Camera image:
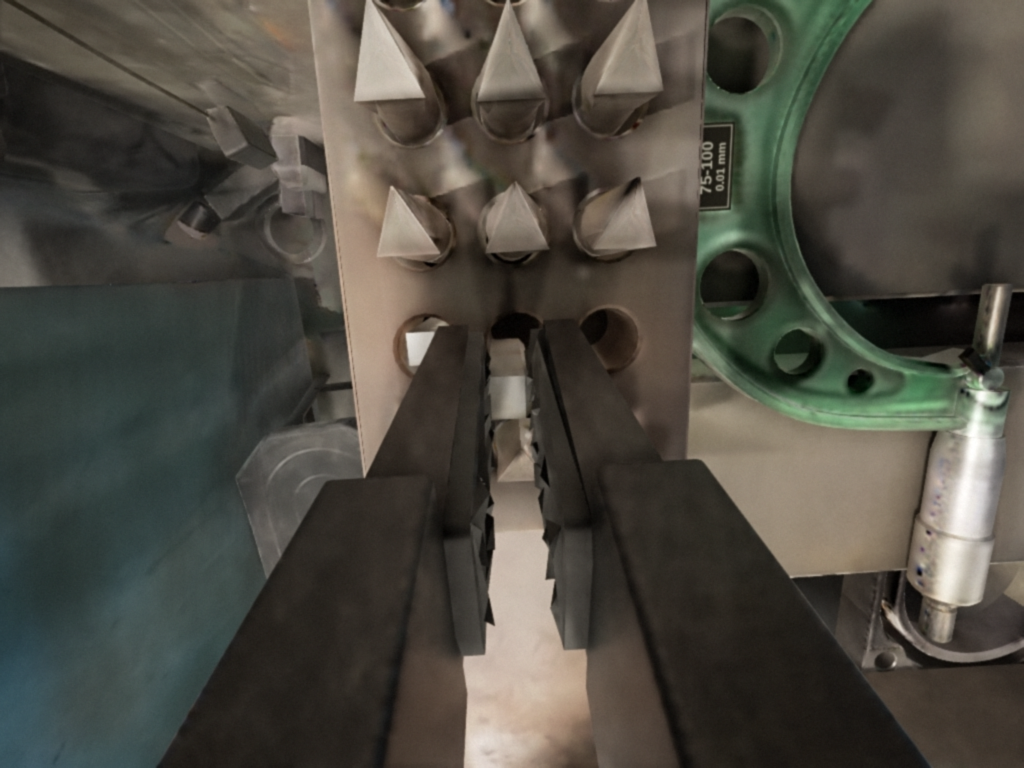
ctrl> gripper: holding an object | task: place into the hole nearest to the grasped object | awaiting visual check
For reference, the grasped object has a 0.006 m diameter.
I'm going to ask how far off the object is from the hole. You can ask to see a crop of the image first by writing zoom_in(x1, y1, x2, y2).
zoom_in(430, 280, 590, 440)
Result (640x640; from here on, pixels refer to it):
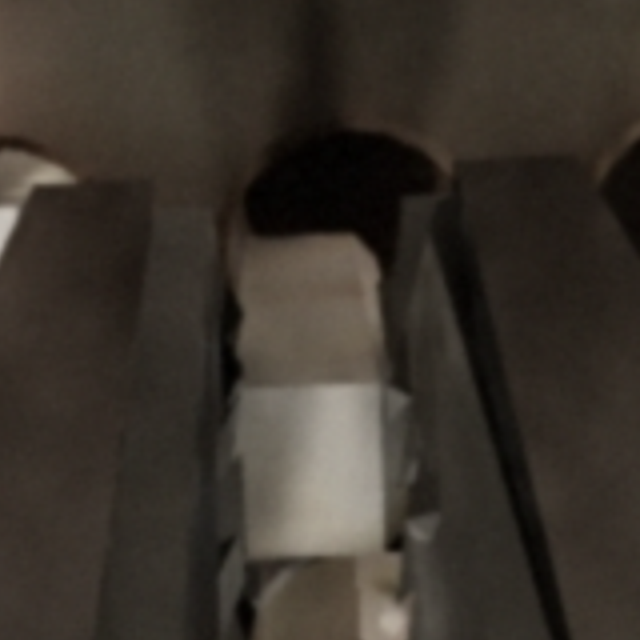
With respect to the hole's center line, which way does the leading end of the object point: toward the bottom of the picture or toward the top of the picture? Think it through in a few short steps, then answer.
Leading end at [312, 297]
20 mm back along its center line: [318, 416]
If it were straight, that would be at [319, 389]
The difference has a component of 27.0 px toward the bottom of the picture
At about 26.46 px/mm, that's 27.0 / 26.46 = 1.0 mm
Its tail end leans asin(1.0 / 20) = 3° that way, so its leading end points toward the top of the picture
=> up
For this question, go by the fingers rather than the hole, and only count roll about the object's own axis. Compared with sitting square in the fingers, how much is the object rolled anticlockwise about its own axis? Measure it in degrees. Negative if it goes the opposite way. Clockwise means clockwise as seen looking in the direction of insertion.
-1
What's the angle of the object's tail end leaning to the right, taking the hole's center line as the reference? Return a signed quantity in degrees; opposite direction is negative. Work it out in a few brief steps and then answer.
Leading end at [312, 297]
20 mm back along its center line: [318, 416]
If it were straight, that would be at [319, 389]
The difference has a component of 1.1 px to the left
At about 27.13 px/mm, that's 1.1 / 27.13 = 0.0 mm
Its tail end leans asin(0.0 / 20) = 0° that way
=> 0
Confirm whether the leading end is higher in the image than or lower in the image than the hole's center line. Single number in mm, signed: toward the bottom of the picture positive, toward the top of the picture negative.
1.8
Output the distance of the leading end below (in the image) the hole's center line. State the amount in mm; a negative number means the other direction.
1.8
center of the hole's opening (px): [353, 258]
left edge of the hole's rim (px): [224, 258]
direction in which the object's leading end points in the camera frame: [-0.02, -0.28, 0.96]
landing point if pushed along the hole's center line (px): [312, 296]
